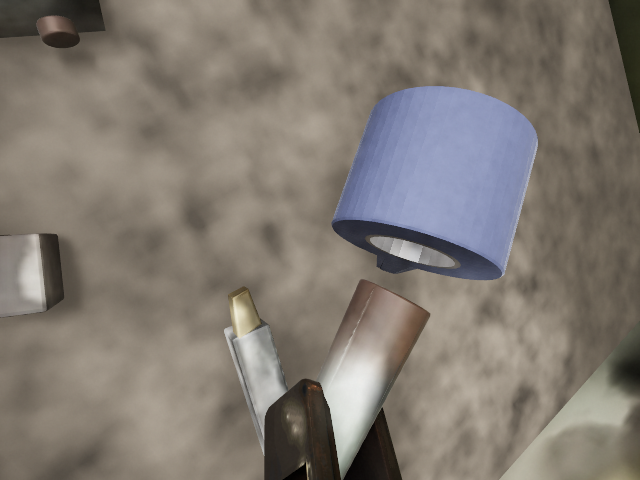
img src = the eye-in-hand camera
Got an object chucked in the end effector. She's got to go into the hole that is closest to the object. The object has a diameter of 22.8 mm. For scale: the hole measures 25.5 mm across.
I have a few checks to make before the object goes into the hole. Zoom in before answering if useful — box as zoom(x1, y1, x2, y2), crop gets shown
zoom(240, 140, 580, 480)
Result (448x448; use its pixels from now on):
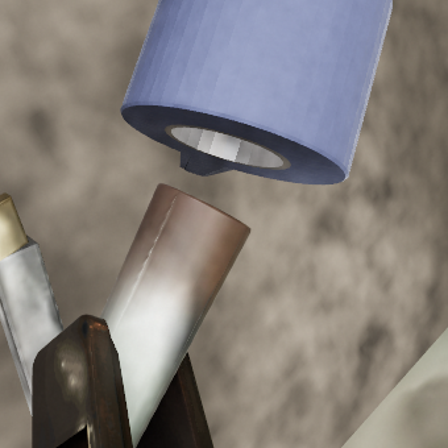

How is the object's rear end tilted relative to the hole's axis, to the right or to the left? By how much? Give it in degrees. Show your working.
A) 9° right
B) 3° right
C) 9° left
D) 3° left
Leading end at [204, 205]
30 mm back along its center line: [143, 329]
If it were straight, that would be at [162, 339]
The difference has a component of 21.3 px to the left
At about 4.77 px/mm, that's 21.3 / 4.77 = 4.5 mm
Its rear end leans asin(4.5 / 30) = 9° that way, so its leading end points to the right
Answer: C

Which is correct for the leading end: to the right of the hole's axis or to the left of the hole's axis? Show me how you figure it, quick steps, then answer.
Leading end at [204, 205], hole at [225, 148]
Gap along the axis ≈ 13.6 mm
Pushed straight in, it lands at [221, 148]
Its miss has a component of 3.0 px to the left
Scale that way ≈ 4.54 px/mm
Offset = 3.0 / 4.54 = 0.7 mm
Answer: left

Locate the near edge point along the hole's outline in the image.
[229, 135]

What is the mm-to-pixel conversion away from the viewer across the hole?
0.9

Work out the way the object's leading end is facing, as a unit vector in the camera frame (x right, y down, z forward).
[0.46, -0.88, 0.11]

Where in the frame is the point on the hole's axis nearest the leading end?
[207, 205]
